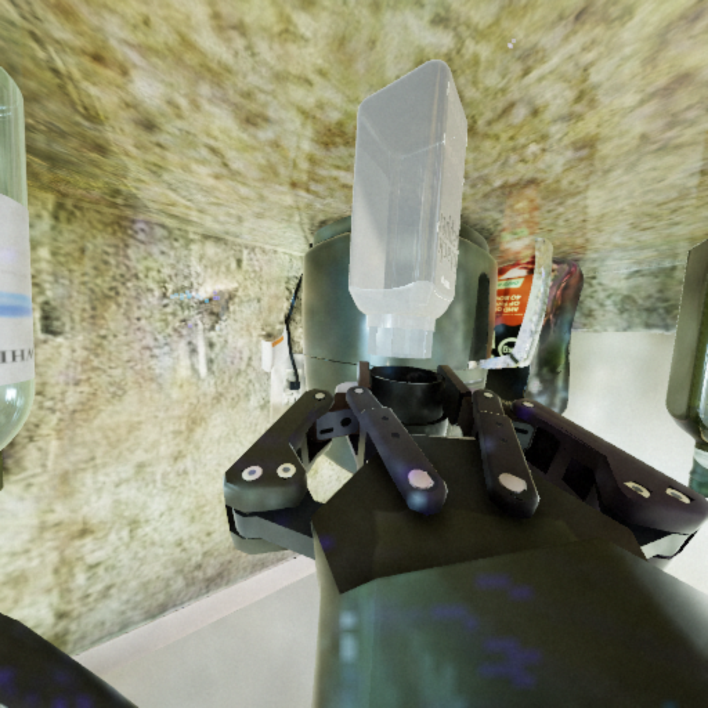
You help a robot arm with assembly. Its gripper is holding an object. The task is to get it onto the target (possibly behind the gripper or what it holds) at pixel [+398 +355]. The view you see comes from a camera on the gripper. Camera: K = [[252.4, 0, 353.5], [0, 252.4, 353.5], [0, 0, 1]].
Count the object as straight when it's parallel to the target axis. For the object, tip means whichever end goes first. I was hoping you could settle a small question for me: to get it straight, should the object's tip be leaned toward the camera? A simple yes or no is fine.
No

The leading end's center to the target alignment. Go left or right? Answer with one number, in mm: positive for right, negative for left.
-5

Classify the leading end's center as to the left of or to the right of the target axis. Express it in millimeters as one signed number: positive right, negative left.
5

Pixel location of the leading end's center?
(405, 372)

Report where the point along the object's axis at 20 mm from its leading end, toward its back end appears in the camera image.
(403, 403)

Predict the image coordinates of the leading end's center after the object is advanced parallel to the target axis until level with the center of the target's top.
(406, 356)
